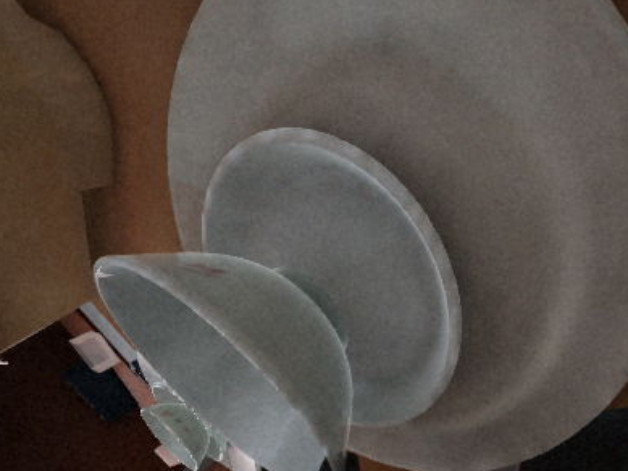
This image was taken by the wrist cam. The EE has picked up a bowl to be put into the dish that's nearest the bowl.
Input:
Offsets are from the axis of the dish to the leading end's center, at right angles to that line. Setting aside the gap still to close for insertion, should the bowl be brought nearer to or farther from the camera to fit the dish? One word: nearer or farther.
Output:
farther
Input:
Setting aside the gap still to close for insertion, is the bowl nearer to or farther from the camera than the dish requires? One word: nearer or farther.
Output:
nearer
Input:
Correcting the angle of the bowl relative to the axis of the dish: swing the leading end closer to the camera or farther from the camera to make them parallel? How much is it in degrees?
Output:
Farther, 6°
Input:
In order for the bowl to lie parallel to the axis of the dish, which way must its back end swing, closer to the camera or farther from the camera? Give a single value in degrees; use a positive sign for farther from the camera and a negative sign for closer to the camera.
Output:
-6
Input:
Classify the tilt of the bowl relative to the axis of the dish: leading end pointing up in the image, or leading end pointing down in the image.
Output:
Up
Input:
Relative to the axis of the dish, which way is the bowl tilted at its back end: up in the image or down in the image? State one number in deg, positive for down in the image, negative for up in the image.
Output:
4
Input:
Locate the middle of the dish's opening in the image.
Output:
(305, 317)
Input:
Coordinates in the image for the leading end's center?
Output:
(304, 315)
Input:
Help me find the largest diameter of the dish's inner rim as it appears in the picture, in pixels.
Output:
309 px
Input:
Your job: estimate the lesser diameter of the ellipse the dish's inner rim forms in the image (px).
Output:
209 px
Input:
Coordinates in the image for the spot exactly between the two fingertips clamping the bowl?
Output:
(339, 462)
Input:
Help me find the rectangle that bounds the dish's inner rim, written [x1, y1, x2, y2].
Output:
[205, 142, 449, 423]
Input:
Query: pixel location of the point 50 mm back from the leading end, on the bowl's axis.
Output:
(228, 384)
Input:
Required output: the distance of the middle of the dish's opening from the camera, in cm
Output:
15.7 cm
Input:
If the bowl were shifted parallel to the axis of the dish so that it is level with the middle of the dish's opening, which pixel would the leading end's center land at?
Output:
(310, 311)
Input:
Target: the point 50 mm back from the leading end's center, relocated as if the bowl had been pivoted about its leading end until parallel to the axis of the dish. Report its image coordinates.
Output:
(225, 374)
